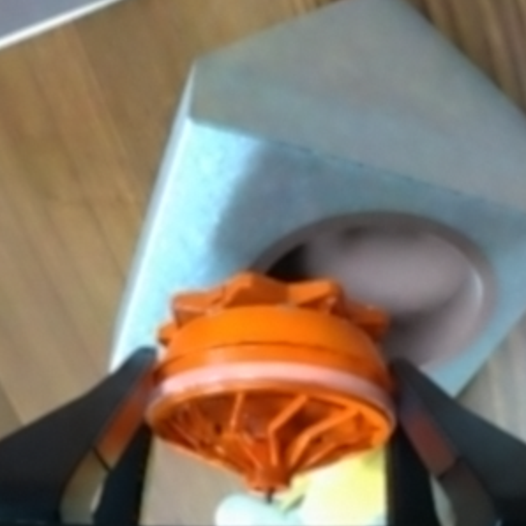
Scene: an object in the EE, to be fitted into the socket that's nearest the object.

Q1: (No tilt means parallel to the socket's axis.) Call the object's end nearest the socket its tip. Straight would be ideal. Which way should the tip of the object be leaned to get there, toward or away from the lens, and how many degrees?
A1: Away from the lens, 14°
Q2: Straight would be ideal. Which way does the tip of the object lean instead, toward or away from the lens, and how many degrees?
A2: Toward the lens, 14°
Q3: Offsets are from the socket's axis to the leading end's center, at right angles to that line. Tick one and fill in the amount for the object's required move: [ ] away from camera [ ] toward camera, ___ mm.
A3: Away from camera, 12.4 mm
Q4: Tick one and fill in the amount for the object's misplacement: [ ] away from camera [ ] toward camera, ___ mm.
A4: Toward camera, 12.4 mm
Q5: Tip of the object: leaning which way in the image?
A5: Right
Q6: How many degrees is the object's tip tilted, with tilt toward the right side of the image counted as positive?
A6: 3°
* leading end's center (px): [273, 330]
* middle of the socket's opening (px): [368, 309]
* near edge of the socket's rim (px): [368, 225]
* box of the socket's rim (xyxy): [252, 225, 481, 378]
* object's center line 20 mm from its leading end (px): [270, 416]
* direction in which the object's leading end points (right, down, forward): [0.03, -0.90, 0.44]
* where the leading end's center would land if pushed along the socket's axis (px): [273, 280]
